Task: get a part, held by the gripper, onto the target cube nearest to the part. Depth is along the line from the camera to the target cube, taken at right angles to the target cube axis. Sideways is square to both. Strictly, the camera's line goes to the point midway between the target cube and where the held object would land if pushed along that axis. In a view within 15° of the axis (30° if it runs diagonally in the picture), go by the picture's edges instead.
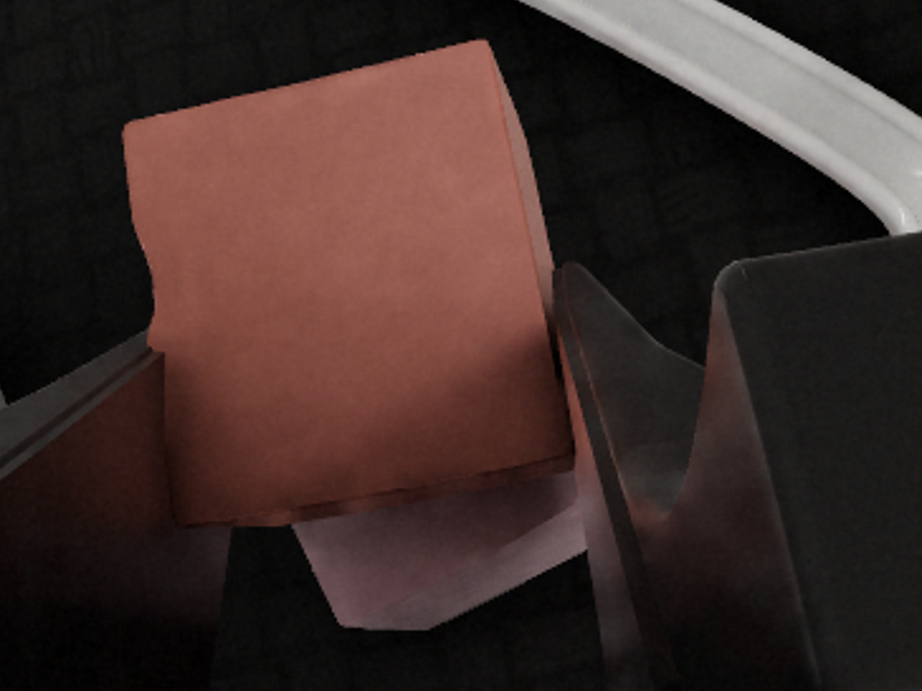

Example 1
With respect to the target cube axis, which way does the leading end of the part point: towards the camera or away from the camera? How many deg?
Away, 8 degrees
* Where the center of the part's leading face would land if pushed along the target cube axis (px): [419, 340]
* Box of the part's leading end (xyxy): [221, 127, 596, 527]
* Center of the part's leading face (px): [400, 328]
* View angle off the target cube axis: 19 degrees

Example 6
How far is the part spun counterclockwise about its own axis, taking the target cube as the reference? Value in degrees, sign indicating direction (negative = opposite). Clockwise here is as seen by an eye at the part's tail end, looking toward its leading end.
-17

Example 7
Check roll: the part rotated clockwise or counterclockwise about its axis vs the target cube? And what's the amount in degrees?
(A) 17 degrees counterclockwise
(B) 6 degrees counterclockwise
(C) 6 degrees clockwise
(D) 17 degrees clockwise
D

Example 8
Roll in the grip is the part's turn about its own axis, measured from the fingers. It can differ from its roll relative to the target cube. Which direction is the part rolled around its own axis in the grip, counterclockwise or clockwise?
Counterclockwise
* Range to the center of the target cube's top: 15.5 cm

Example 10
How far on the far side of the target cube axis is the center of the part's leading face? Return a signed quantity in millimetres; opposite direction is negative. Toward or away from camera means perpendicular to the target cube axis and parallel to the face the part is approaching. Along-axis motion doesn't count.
+3.5

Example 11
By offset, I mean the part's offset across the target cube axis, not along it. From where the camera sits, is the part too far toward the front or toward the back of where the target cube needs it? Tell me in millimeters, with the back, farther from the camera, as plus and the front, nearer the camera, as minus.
+3.5 mm
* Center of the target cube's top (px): [408, 422]
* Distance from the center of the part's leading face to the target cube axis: 9.0 mm
